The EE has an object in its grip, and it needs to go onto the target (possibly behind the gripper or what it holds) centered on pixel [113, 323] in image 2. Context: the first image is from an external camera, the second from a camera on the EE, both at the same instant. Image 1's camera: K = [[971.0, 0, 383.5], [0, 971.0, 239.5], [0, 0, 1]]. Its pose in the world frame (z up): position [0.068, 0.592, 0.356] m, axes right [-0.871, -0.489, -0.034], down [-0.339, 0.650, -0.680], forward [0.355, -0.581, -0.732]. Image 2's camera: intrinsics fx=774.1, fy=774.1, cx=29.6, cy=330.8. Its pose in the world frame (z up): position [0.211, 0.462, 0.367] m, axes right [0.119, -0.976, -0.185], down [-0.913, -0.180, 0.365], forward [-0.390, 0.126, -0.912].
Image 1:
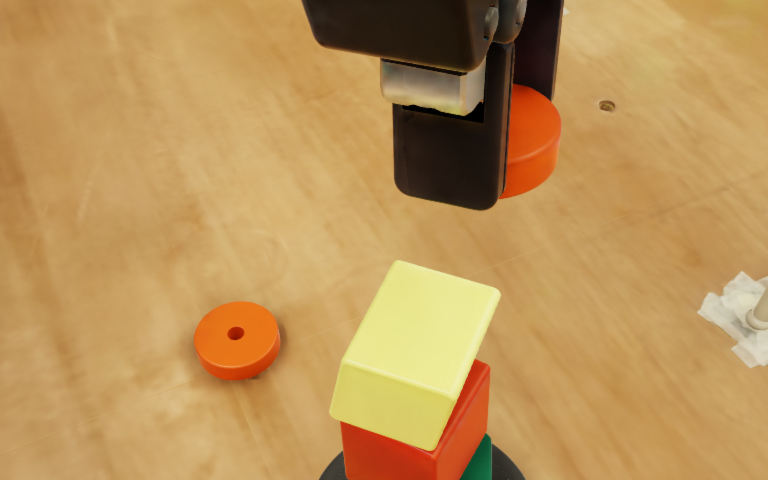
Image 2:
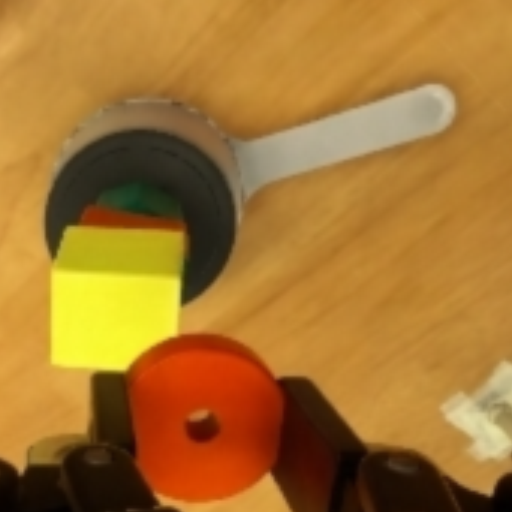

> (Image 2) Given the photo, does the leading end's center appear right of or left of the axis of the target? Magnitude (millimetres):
right, 21.4 mm

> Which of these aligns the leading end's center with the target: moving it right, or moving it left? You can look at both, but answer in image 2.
left

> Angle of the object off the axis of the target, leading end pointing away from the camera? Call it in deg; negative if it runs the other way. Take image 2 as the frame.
2

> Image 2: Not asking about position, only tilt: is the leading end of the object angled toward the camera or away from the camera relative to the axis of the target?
away

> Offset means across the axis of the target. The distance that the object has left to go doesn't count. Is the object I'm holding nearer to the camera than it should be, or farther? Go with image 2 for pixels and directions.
It's farther than it should be.

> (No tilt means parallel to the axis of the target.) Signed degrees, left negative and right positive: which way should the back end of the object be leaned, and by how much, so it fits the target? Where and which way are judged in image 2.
-8°
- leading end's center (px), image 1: (474, 155)
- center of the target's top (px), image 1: (422, 322)
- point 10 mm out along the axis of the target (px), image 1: (422, 295)
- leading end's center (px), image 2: (194, 408)
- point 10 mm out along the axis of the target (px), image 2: (109, 337)
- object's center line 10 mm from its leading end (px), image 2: (202, 429)
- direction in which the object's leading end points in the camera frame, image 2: [0.04, -0.35, 0.94]
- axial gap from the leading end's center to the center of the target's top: 36.7 mm
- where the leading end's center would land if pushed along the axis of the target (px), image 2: (193, 344)
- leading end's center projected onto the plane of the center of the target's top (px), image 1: (469, 264)
